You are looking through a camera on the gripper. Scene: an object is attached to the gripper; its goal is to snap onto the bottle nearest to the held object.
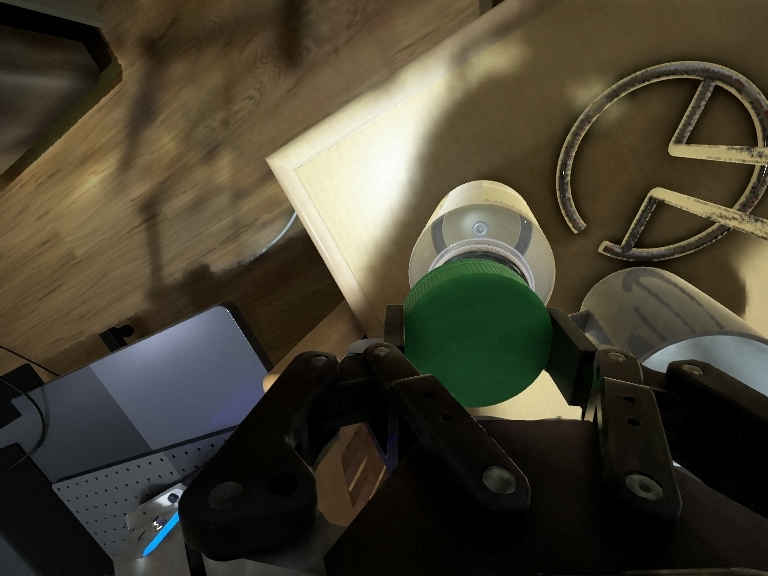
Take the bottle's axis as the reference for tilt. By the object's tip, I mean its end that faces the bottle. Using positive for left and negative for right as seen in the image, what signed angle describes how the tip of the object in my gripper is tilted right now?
12°

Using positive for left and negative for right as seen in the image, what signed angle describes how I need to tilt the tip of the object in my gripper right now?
-12°

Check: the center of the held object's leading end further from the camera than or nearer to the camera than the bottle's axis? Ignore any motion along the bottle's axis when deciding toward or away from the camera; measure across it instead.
Further

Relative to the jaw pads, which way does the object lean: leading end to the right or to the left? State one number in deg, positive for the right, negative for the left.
-1

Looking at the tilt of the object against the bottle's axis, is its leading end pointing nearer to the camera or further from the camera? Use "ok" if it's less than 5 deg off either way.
ok
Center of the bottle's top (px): (478, 298)
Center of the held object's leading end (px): (467, 324)
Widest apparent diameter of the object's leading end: 139 px
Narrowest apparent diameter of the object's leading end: 123 px
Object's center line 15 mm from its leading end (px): (474, 340)
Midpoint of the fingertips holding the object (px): (468, 322)
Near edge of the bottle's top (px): (481, 249)
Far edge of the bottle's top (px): (475, 343)
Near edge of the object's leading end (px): (471, 258)
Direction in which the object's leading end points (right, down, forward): [0.02, -0.35, 0.94]
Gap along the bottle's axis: 25.6 mm
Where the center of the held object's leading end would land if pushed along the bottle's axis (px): (469, 301)
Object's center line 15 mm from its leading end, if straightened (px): (466, 341)
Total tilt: 12 deg
